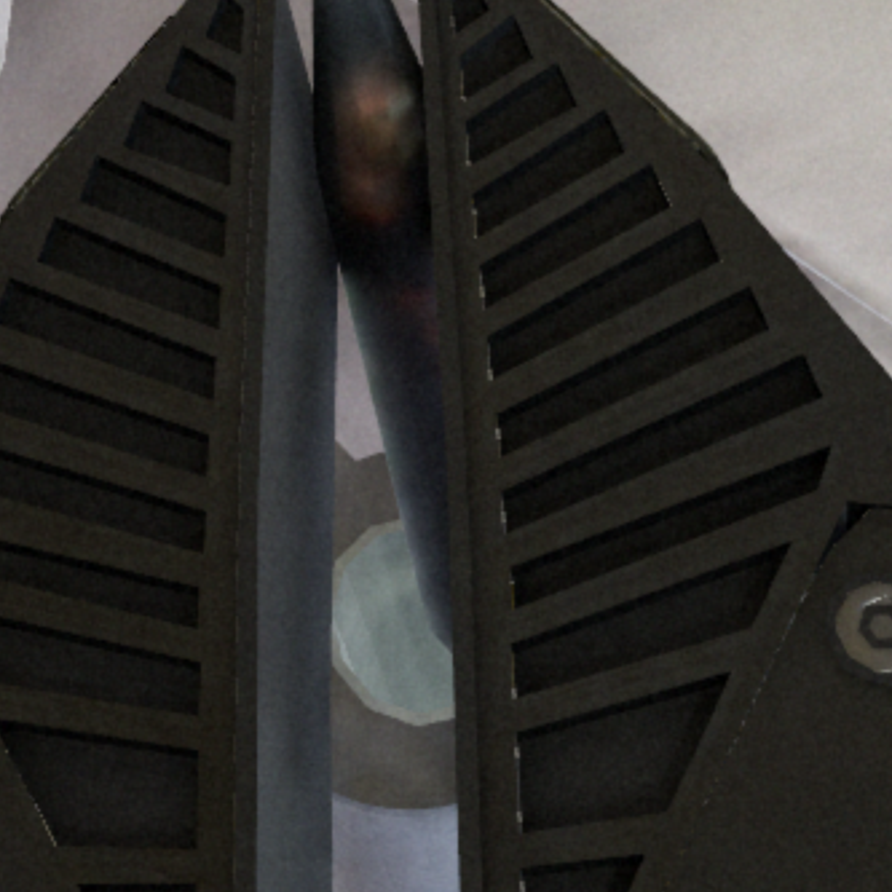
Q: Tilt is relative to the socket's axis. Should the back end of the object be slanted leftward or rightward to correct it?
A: It should be slanted leftward.

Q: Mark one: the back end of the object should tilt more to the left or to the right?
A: left

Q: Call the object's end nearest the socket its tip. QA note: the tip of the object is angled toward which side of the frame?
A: Left

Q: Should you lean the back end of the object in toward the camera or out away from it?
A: toward

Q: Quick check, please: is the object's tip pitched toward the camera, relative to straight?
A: Yes

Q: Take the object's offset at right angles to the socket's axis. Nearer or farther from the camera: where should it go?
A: farther

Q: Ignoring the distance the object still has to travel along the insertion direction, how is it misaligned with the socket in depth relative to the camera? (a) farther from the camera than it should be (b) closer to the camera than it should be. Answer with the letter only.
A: b

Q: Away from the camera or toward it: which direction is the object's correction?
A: Away from the camera.

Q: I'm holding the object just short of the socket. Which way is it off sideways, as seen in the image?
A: Right.

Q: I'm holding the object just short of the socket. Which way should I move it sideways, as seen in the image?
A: Left.
